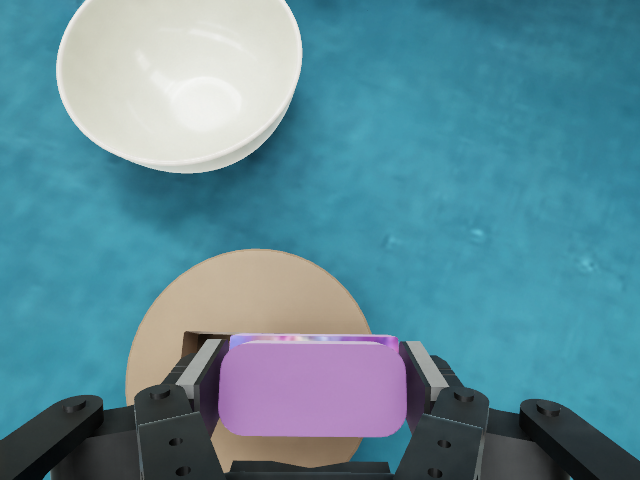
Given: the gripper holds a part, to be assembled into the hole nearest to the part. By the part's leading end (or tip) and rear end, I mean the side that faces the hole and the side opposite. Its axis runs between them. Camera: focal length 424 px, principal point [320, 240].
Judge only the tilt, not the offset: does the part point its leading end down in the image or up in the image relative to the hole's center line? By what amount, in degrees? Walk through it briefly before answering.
Leading end at [314, 373]
30 mm back along its center line: [313, 384]
If it were straight, that would be at [313, 377]
The difference has a component of 7.6 px down in the image
At about 3.16 px/mm, that's 7.6 / 3.16 = 2.4 mm
Its rear end leans asin(2.4 / 30) = 5° that way, so its leading end points up in the image
=> up, 5°
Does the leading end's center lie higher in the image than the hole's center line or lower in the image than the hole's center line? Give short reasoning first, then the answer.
Leading end at [314, 373], hole at [252, 370]
Gap along the axis ≈ 14.1 mm
Pushed straight in, it lands at [314, 372]
Its miss has a component of 1.9 px down in the image
Scale that way ≈ 2.41 px/mm
Offset = 1.9 / 2.41 = 0.8 mm
=> lower
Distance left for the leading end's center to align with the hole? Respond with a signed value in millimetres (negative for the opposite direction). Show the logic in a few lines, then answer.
Leading end at [314, 373], hole at [252, 370]
Gap along the axis ≈ 14.1 mm
Pushed straight in, it lands at [314, 372]
Its miss has a component of 62.4 px right
Scale that way ≈ 2.31 px/mm
Offset = 62.4 / 2.31 = 27.0 mm
=> 27.0
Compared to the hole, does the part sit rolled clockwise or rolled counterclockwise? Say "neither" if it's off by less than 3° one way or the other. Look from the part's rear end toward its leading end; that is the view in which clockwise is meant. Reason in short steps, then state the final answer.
Across its leading end, its midline runs from [236, 373] to [391, 374]
Matched to the hole, that would run from [237, 371] to [391, 375]
So it's rolled about 1° counterclockwise
=> neither
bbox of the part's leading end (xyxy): [235, 333, 392, 415]
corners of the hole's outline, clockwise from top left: [183, 330], [325, 334], [323, 412], [175, 408]
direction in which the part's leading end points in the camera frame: [0.00, 0.19, 0.98]
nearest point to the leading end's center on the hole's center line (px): [246, 371]
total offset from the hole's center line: 27.1 mm
